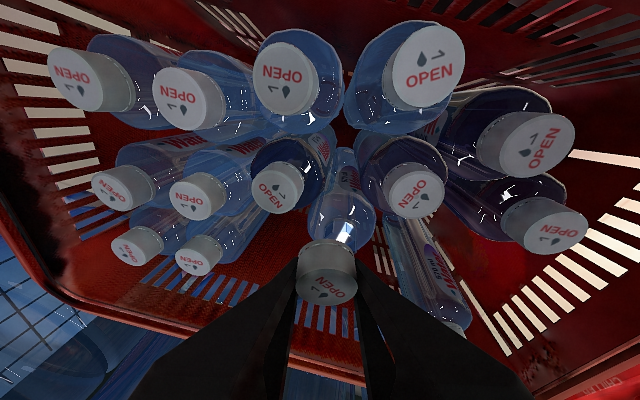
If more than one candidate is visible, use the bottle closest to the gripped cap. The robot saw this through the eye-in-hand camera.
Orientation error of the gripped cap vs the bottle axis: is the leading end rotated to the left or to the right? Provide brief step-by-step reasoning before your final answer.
Leading end at (325, 258)
10 mm back along its center line: (326, 273)
If it were straight, that would be at (324, 271)
The difference has a component of 2.1 px to the right
At about 1.88 px/mm, that's 2.1 / 1.88 = 1.1 mm
Its tail end leans asin(1.1 / 10) = 6° that way, so its leading end points to the left
Final answer: left
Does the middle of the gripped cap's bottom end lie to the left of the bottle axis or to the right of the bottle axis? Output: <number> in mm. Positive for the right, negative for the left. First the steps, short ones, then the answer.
Leading end at (325, 258), bottle at (339, 246)
Gap along the axis ≈ 26.9 mm
Pushed straight on, it lands at (329, 231)
Its miss has a component of 11.4 px to the left
Scale that way ≈ 1.4 px/mm
Offset = 11.4 / 1.4 = 8.1 mm
Final answer: -8.1
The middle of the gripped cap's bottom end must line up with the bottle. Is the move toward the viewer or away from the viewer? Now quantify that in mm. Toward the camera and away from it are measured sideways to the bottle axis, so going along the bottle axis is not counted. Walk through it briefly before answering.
Leading end at (325, 258), bottle at (339, 246)
Gap along the axis ≈ 26.9 mm
Pushed straight on, it lands at (329, 231)
Its miss has a component of 13.8 px toward the viewer
Scale that way ≈ 1.12 px/mm
Offset = 13.8 / 1.12 = 12.3 mm
Final answer: away, 12.3 mm
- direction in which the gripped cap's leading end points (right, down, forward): [0.01, -0.54, 0.84]
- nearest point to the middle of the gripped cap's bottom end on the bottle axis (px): (338, 275)
